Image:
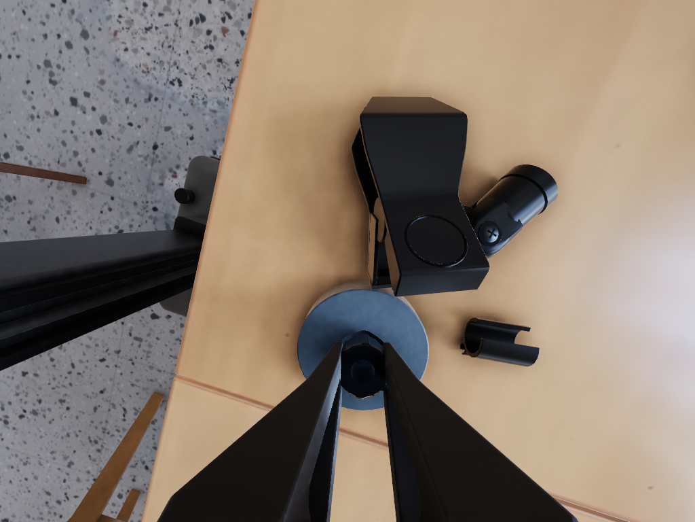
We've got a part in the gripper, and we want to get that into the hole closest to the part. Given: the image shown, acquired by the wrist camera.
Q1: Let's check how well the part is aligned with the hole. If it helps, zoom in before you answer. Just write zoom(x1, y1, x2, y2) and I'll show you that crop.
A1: zoom(290, 290, 410, 410)
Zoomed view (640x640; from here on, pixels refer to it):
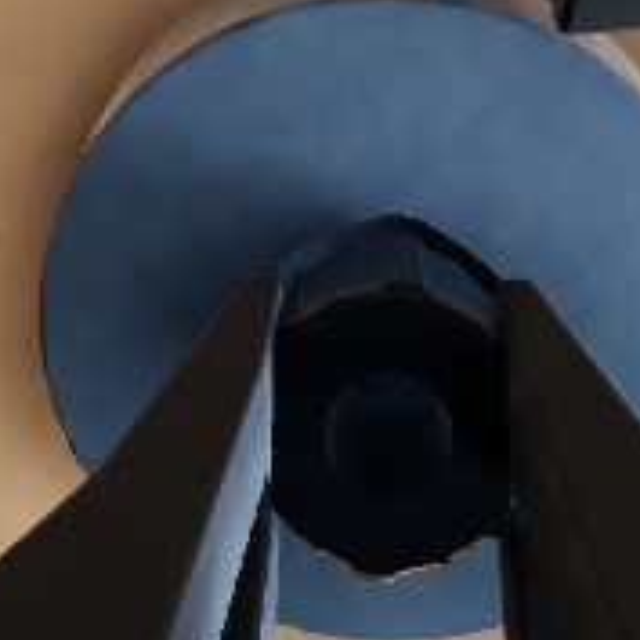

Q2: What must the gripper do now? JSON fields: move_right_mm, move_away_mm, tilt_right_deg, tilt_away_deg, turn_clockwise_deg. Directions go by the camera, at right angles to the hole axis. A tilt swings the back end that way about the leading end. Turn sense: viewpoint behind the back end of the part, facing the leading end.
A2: {"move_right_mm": -0.1, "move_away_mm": 1.9, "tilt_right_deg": 0, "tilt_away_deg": 11, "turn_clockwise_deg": 0}
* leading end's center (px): (388, 356)
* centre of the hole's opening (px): (386, 335)
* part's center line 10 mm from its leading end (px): (388, 404)
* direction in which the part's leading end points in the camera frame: [0.06, 0.01, 1.00]
